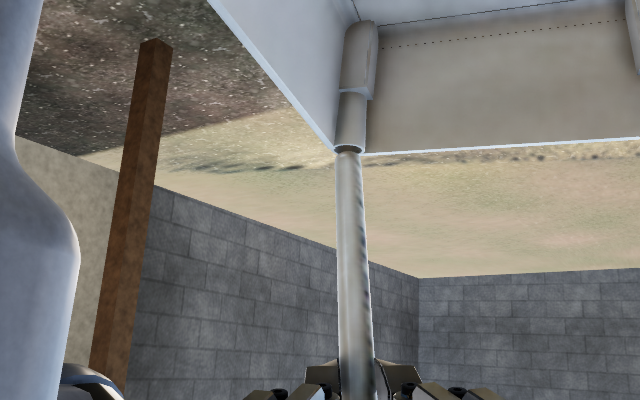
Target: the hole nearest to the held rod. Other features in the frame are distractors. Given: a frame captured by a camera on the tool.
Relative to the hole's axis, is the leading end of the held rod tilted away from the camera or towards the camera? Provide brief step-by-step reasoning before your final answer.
If it were straight, the held rod would be seen about 70° from end-on
It's seen about 43° from end-on
Its rear end leans 70 - 43 = 27° towards the camera, so its leading end points away from the camera
Final answer: Away
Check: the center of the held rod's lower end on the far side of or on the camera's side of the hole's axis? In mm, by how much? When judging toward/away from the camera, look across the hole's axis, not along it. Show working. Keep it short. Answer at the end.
Leading end at [347, 160], hole at [347, 150]
Gap along the axis ≈ 3.3 mm
Pushed straight in, it lands at [348, 154]
Its miss has a component of 4.4 px away from the camera
Scale that way ≈ 0.66 px/mm
Offset = 4.4 / 0.66 = 6.7 mm
Final answer: 6.7 mm to the far side
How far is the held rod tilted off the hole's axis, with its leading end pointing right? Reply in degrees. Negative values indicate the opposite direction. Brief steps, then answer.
Leading end at [347, 160]
50 mm back along its center line: [351, 231]
If it were straight, that would be at [343, 250]
The difference has a component of 6.1 px right
At about 1.99 px/mm, that's 6.1 / 1.99 = 3.1 mm
Its rear end leans asin(3.1 / 50) = 4° that way, so its leading end points left
Final answer: -4
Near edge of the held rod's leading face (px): [347, 150]
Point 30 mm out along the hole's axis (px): [345, 204]
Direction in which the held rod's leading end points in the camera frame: [0.00, -0.74, 0.68]
